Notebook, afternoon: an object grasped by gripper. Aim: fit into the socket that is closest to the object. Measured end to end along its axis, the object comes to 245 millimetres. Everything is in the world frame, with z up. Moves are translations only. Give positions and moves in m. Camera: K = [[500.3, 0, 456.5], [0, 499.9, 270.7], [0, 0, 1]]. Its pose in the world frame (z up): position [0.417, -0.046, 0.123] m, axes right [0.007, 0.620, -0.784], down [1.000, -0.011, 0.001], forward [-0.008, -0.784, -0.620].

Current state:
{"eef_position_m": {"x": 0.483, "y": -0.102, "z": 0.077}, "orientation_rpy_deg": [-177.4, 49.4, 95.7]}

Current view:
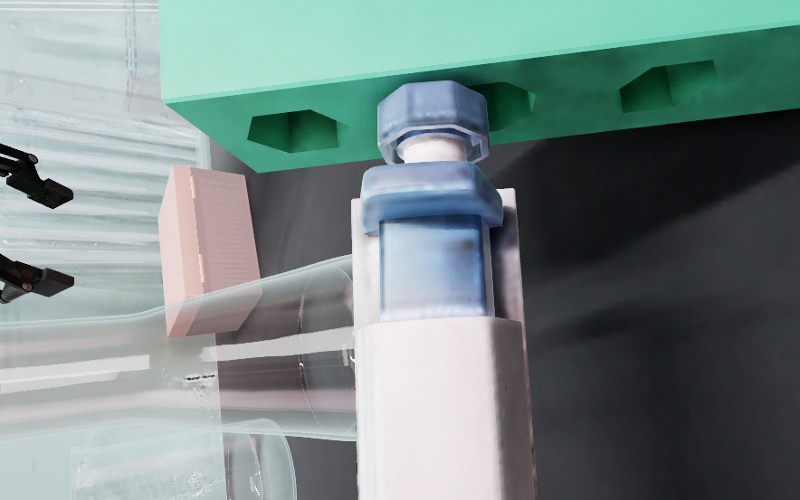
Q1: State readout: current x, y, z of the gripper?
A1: {"x": 0.483, "y": -0.102, "z": 0.077}
